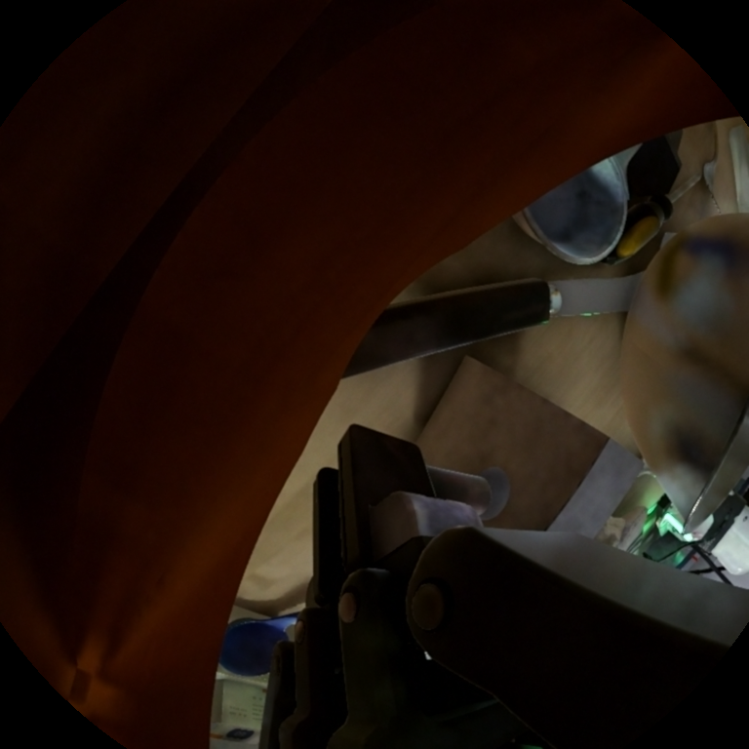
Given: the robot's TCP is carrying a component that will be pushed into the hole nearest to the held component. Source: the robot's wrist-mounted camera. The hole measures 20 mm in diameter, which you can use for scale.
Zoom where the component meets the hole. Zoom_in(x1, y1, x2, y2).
zoom_in(420, 440, 530, 550)
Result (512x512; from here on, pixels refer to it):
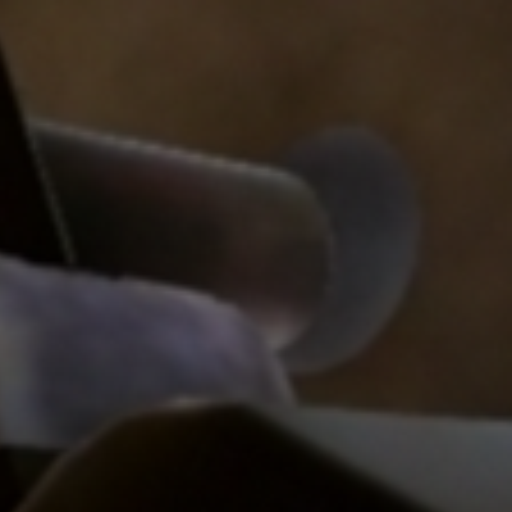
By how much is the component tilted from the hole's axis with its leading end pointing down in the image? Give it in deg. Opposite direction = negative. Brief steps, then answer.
Leading end at (263, 263)
10 mm back along its center line: (171, 251)
If it were straight, that would be at (165, 238)
The difference has a component of 11.5 px down in the image
At about 13.97 px/mm, that's 11.5 / 13.97 = 0.8 mm
Its tail end leans asin(0.8 / 10) = 5° that way, so its leading end points up in the image
Answer: -5
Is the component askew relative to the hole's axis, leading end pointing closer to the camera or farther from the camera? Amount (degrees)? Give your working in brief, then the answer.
If it were straight, the component would be seen about 47° from end-on
It's seen about 41° from end-on
Its tail end leans 47 - 41 = 6° closer to the camera, so its leading end points farther from the camera
Answer: farther, 6 degrees
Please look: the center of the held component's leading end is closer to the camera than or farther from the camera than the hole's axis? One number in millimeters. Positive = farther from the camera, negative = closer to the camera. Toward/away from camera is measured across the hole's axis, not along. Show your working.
Leading end at (263, 263), hole at (319, 248)
Gap along the axis ≈ 6.3 mm
Pushed straight in, it lands at (320, 277)
Its miss has a component of 8.6 px closer to the camera
Scale that way ≈ 8.95 px/mm
Offset = 8.6 / 8.95 = 1.0 mm
Answer: -1.0
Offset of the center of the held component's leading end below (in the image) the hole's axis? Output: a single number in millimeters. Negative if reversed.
2.2
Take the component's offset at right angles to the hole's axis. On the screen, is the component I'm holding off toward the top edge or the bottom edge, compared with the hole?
bottom
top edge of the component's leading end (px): (285, 172)
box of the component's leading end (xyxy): [195, 171, 337, 355]
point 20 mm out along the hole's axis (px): (128, 195)
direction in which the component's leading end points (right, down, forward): [0.85, 0.33, 0.42]
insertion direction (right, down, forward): [0.87, 0.39, 0.30]
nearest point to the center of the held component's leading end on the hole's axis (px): (263, 233)
